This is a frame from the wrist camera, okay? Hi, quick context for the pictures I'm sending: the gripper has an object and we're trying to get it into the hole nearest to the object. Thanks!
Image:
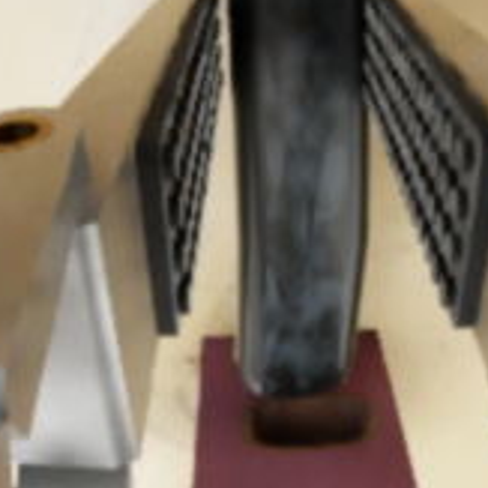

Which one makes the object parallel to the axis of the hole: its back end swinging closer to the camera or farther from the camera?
Farther

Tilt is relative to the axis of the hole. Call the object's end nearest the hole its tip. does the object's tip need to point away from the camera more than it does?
no

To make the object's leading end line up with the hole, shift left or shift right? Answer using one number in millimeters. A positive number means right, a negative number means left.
4.0

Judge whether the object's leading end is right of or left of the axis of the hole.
Left

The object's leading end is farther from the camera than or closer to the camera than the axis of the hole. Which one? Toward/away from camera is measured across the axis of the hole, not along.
Farther

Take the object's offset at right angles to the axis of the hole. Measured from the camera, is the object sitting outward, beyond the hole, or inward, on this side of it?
Outward

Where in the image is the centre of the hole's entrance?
(310, 420)

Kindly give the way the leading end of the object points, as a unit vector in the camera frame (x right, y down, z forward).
[0.04, 0.88, 0.47]

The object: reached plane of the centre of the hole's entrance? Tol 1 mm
No

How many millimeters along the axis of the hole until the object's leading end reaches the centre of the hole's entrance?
3.4 mm

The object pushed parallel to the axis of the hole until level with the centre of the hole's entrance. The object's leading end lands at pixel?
(293, 396)

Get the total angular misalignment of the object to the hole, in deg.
2
